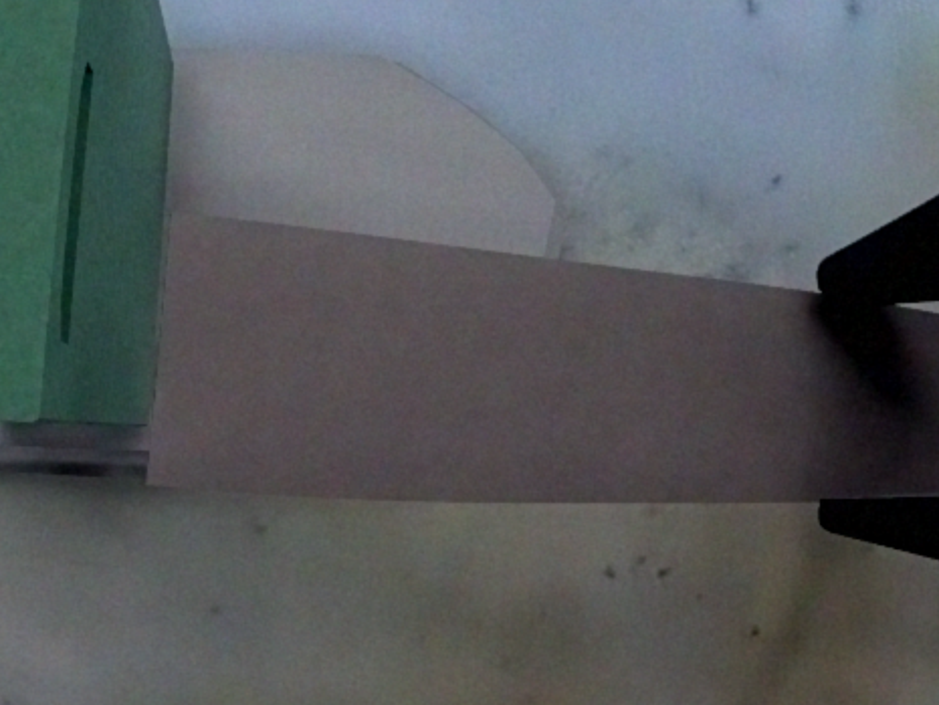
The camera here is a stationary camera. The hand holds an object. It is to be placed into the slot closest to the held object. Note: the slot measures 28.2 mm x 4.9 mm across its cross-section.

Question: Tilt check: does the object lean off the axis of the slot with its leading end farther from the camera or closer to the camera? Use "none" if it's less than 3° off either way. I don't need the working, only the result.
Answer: Closer
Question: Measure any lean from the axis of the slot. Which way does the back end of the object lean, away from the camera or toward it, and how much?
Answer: Away from the camera, 8 degrees.
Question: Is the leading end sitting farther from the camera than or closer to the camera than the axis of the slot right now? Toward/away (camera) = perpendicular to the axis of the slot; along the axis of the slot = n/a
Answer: Closer
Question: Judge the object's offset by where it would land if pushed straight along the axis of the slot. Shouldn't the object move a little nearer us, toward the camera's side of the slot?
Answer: No
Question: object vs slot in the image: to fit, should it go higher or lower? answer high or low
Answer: high
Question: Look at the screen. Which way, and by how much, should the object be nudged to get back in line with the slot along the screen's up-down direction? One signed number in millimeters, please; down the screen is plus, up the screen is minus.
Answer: -13.6 mm
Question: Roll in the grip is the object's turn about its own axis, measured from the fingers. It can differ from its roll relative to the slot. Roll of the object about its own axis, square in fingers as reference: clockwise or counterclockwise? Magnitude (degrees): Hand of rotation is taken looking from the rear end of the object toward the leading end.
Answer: Counterclockwise, 1°
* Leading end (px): [158, 346]
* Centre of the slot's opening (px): [75, 196]
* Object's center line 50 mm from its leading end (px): [636, 384]
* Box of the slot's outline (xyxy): [61, 61, 91, 344]
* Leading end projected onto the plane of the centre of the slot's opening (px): [60, 339]
